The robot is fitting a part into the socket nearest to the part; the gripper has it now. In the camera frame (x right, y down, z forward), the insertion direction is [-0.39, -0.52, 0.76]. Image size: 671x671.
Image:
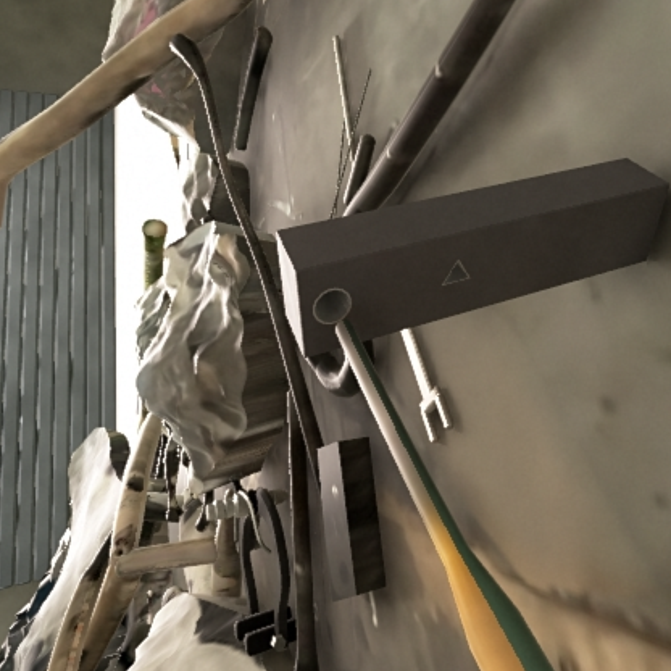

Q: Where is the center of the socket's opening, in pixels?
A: (332, 306)
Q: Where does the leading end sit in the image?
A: (343, 326)
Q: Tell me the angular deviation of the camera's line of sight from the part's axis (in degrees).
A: 45.0
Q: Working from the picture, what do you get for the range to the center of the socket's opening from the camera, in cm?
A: 12.9 cm
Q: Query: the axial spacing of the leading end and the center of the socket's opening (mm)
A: 2.5
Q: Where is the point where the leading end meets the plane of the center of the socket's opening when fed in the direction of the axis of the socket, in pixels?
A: (339, 319)
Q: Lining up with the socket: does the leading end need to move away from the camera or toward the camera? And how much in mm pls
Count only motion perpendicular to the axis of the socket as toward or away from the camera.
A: 4.4 mm toward
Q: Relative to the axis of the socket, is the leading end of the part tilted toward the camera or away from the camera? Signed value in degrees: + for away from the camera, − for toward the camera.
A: -0.1
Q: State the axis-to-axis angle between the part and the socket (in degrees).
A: 0.3
